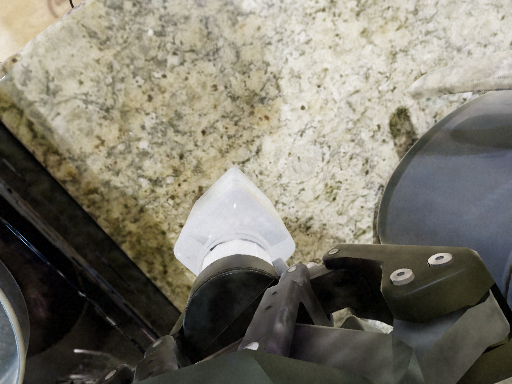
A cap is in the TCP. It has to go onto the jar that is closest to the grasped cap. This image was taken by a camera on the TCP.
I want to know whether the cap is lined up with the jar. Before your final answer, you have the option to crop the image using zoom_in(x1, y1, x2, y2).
zoom_in(170, 244, 310, 384)
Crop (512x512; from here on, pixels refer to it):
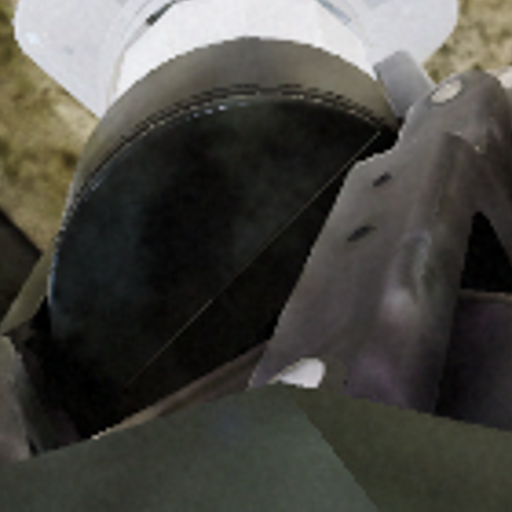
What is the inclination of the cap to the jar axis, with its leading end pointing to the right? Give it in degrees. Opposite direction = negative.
-1
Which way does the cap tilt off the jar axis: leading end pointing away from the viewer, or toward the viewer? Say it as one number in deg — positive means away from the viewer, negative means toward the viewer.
6
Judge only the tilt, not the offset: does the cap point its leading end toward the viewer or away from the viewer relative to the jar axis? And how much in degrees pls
6 degrees away
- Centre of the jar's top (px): (248, 159)
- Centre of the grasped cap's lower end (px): (252, 206)
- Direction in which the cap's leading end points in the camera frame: [-0.12, -0.13, 0.98]
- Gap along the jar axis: 12.3 mm
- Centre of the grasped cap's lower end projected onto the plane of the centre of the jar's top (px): (249, 157)
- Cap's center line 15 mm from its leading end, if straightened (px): (256, 280)
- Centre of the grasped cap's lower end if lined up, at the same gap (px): (251, 209)
